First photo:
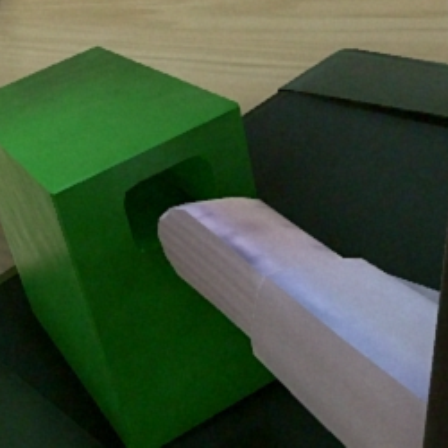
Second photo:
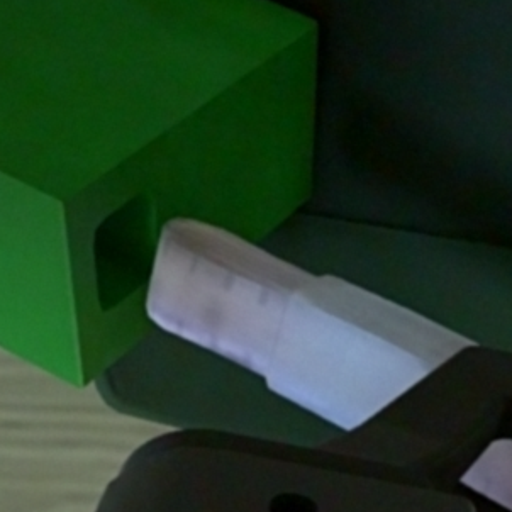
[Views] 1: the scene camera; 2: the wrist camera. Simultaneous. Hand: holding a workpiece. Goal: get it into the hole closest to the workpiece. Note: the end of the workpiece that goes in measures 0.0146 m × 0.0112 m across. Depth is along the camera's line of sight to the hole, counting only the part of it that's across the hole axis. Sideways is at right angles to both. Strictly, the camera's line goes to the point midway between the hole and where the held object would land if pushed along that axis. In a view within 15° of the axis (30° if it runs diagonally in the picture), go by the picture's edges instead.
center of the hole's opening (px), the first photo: (172, 203)
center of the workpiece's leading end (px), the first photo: (197, 220)
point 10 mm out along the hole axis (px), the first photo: (215, 233)
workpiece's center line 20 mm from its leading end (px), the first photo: (299, 300)
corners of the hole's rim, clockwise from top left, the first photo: (119, 191), (207, 148), (221, 214), (138, 257)
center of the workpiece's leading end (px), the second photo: (162, 263)
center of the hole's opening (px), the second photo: (126, 250)
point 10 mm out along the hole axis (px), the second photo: (189, 281)
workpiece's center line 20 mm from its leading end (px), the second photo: (292, 327)
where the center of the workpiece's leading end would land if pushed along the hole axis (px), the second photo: (129, 246)
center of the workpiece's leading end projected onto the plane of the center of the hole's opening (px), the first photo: (175, 204)
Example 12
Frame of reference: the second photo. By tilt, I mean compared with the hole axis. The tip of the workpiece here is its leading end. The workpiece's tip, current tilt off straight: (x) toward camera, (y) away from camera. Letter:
x
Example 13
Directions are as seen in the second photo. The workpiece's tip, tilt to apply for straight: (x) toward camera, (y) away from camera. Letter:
y
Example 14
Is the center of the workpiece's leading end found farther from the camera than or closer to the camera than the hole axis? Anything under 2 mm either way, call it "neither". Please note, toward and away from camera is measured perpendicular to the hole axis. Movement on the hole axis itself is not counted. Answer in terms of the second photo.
neither
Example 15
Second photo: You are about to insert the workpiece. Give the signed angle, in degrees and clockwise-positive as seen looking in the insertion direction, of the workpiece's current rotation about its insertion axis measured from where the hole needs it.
+19°
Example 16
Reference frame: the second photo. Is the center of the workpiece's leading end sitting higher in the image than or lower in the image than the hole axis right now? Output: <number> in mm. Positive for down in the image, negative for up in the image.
-0.6
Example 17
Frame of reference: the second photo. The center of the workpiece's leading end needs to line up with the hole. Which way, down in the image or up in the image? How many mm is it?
0.6 mm down
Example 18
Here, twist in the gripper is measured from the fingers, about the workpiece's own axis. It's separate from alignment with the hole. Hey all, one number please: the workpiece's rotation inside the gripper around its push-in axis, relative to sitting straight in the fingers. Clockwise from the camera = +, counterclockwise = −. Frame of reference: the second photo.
5°
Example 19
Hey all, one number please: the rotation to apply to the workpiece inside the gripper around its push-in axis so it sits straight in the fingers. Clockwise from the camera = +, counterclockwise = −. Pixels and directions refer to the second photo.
-5°
